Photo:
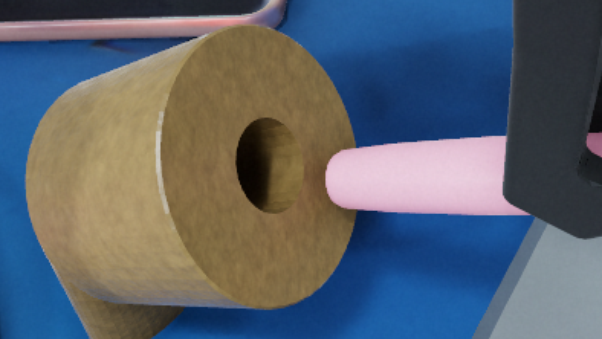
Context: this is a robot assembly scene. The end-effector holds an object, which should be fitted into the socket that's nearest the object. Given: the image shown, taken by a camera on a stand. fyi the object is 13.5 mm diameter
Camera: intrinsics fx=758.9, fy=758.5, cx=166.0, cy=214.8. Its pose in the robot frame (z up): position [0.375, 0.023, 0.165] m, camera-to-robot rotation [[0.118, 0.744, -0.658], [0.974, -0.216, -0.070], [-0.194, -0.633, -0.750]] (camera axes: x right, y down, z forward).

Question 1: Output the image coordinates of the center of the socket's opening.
[271, 165]

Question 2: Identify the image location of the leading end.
[340, 179]

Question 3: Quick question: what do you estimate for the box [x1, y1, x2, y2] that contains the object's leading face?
[323, 149, 356, 208]

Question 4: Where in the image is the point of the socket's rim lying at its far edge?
[303, 161]

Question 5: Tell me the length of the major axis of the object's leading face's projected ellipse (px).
59 px

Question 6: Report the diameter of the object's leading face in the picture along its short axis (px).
32 px

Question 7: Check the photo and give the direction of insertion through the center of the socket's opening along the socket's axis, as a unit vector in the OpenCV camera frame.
[-0.62, 0.07, 0.78]

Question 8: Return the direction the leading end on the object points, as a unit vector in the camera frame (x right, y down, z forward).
[-0.70, -0.02, 0.71]

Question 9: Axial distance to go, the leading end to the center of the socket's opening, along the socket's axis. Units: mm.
3.7 mm

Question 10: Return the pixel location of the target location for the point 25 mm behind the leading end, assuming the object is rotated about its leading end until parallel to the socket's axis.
[454, 164]

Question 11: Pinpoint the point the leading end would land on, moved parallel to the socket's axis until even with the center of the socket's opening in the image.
[326, 180]

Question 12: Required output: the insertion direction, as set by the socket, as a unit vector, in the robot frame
[-0.54, -0.67, -0.51]

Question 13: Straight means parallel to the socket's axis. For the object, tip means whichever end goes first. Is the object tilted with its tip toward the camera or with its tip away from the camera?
It's tilted 5.5° with its tip toward the camera.

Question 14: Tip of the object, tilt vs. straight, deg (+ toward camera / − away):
5.5°

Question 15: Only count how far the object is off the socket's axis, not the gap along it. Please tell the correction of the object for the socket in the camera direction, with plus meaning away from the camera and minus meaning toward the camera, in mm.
-15.5 mm

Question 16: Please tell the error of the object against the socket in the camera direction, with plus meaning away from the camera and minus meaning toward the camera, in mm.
+15.5 mm

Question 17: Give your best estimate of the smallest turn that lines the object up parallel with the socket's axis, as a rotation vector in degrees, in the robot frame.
[6, -4, -1]

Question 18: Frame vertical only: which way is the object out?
Toward the bottom

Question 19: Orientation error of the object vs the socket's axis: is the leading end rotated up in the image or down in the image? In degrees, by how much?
up, 5.5°

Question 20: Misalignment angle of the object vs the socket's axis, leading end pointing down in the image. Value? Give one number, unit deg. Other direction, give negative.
-5.5

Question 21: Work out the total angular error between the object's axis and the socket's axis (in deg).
7.8°

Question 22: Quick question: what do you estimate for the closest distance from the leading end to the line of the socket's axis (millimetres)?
16.2 mm
